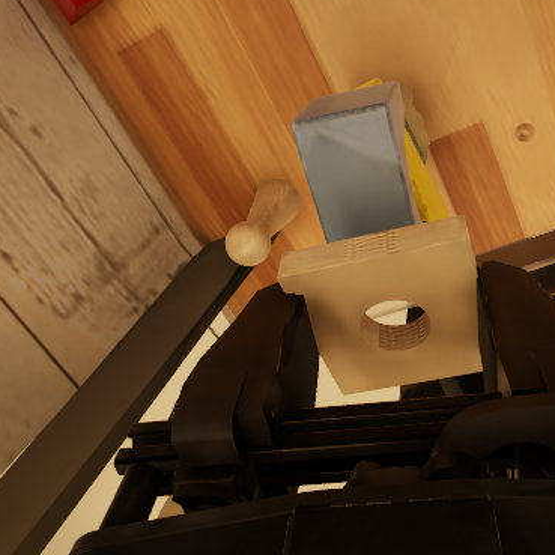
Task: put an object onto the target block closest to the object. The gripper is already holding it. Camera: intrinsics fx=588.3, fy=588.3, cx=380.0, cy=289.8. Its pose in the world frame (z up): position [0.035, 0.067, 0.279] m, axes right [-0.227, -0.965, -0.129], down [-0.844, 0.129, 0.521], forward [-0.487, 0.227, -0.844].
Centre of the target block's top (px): (362, 211)
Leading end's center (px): (396, 300)
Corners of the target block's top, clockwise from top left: (287, 122), (388, 101), (429, 288), (342, 300)
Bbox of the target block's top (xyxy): [287, 101, 429, 300]
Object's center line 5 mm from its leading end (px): (396, 314)
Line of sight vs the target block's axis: 25.6°
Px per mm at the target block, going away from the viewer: 3.0
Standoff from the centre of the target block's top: 39 mm
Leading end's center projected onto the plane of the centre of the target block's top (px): (409, 231)
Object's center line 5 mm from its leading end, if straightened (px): (394, 311)

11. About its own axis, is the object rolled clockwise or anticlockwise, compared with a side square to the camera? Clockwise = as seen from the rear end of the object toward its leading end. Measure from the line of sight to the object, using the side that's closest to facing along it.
Anticlockwise

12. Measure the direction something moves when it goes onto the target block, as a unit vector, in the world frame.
[0.00, 0.00, -1.00]

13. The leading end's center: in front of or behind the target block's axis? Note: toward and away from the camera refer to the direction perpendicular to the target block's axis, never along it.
Behind

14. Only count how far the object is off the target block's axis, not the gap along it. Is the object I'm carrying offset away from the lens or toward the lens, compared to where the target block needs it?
It's offset away from the lens.

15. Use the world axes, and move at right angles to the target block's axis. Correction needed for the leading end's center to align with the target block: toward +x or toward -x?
+x

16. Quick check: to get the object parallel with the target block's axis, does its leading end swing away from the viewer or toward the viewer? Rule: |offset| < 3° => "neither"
Away

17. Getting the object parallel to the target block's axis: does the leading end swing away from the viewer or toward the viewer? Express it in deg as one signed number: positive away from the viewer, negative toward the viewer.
7.8

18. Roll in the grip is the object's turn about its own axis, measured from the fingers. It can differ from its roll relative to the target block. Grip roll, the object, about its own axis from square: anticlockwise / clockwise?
Anticlockwise

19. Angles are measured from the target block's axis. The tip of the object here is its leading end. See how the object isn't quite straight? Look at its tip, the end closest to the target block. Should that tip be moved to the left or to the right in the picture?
Right

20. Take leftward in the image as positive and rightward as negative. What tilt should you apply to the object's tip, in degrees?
-9.3°

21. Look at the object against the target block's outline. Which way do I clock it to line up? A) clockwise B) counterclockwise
A

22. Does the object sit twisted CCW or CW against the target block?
It sits twisted 3.3° CCW.

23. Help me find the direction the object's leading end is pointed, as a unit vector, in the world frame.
[0.19, 0.08, -0.98]

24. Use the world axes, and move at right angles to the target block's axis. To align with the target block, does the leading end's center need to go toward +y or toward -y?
+y
